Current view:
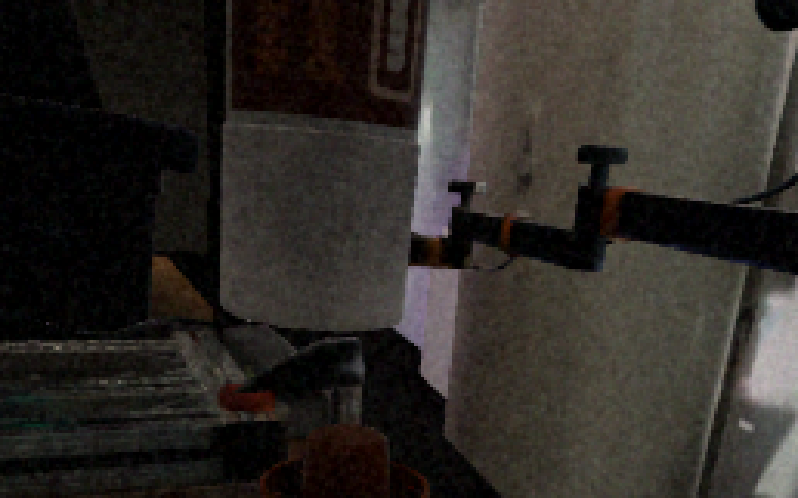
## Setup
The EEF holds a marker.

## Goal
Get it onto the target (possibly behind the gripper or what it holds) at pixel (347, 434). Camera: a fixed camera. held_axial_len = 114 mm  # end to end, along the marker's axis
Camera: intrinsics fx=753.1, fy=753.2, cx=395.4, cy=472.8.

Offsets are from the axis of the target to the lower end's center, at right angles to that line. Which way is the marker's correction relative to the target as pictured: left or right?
Right
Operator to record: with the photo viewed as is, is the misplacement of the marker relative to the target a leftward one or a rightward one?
Leftward
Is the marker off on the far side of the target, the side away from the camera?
No
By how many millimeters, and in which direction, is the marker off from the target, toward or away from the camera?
1.6 mm toward the camera
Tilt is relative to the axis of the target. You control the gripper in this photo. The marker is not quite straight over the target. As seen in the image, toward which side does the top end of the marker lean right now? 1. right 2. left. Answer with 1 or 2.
1
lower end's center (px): [312, 312]
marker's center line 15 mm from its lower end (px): [321, 148]
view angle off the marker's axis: 79°
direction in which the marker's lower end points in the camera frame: [-0.10, 0.92, 0.37]
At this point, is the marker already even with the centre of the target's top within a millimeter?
no
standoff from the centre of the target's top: 13.1 mm
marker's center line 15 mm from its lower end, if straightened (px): [316, 147]
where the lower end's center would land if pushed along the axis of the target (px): [310, 437]
